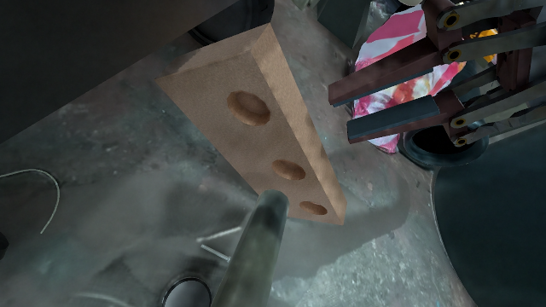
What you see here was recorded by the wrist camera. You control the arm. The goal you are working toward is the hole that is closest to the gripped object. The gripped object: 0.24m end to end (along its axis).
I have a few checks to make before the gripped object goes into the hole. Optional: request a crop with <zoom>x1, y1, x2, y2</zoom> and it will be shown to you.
<zoom>120, 87, 340, 307</zoom>
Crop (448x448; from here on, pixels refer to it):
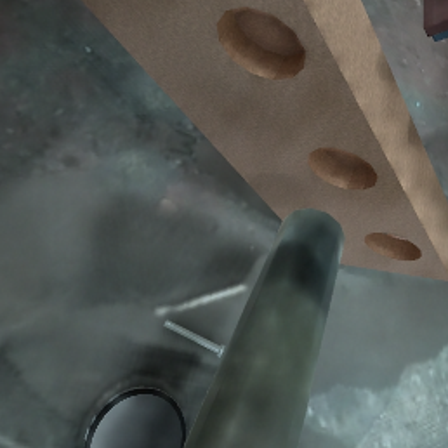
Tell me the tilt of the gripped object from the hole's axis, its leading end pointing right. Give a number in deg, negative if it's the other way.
0
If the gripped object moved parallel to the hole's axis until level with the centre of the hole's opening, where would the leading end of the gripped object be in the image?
[336, 169]
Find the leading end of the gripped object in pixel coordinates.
[313, 232]
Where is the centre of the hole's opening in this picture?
[341, 170]
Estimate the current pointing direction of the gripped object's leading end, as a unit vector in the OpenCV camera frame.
[0.24, -0.46, 0.85]
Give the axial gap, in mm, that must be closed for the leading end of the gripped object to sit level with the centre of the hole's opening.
32 mm
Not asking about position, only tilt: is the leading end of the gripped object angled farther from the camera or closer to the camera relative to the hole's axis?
farther
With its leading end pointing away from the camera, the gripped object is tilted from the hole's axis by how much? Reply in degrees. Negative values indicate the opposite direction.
27
